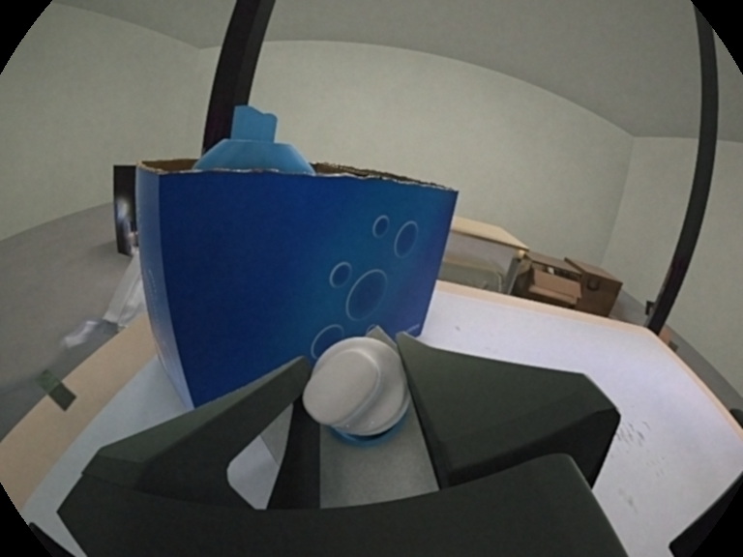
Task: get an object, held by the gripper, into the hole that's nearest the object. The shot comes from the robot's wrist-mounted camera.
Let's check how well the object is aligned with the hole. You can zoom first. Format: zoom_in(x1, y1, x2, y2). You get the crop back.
zoom_in(280, 300, 470, 490)
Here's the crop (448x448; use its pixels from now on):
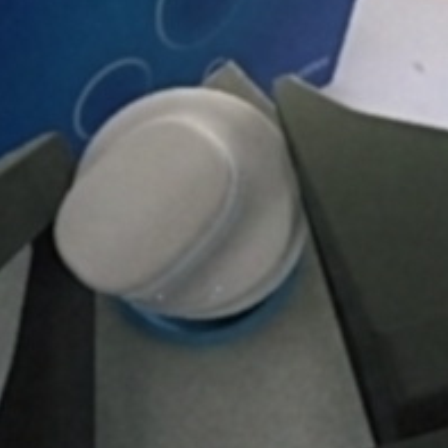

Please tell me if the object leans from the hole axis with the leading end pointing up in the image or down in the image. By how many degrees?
Up, 2°

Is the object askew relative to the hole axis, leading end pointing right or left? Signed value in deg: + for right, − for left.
0

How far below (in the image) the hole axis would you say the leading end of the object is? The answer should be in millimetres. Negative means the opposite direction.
-1

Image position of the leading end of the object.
x=201, y=213

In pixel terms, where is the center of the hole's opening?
x=195, y=242

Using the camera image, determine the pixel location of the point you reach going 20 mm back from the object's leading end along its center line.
x=168, y=187

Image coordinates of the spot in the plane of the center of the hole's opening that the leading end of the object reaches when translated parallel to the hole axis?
x=229, y=238
